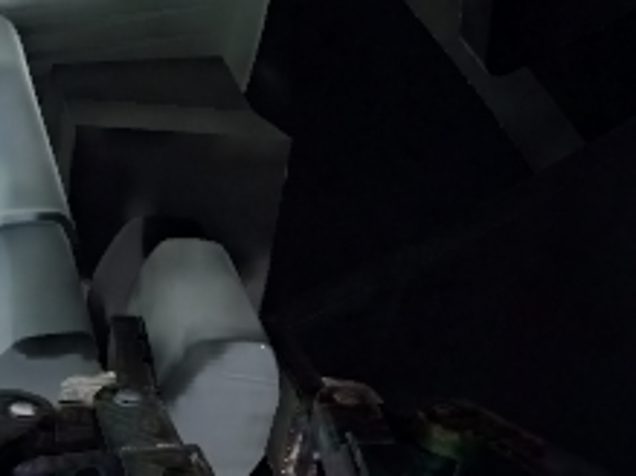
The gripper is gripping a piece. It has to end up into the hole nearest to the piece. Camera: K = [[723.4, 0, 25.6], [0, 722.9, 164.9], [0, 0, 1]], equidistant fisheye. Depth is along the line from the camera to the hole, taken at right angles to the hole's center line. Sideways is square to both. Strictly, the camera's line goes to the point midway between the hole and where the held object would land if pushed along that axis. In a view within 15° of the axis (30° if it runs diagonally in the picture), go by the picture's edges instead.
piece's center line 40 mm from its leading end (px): [205, 414]
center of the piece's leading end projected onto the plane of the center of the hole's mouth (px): [167, 296]

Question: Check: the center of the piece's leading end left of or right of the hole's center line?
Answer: right

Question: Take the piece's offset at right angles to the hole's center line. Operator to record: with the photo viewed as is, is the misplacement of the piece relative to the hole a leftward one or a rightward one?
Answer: Rightward
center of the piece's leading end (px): [178, 319]
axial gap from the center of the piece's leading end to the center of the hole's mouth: 13.1 mm
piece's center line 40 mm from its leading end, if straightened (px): [217, 409]
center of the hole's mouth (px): [152, 304]
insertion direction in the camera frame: [-0.03, -0.29, 0.96]

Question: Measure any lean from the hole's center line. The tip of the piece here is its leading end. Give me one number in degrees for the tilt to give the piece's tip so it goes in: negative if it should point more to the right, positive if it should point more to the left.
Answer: +3.9°

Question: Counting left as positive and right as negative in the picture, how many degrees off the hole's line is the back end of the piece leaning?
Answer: 3.9°
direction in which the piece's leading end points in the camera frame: [0.03, -0.32, 0.95]
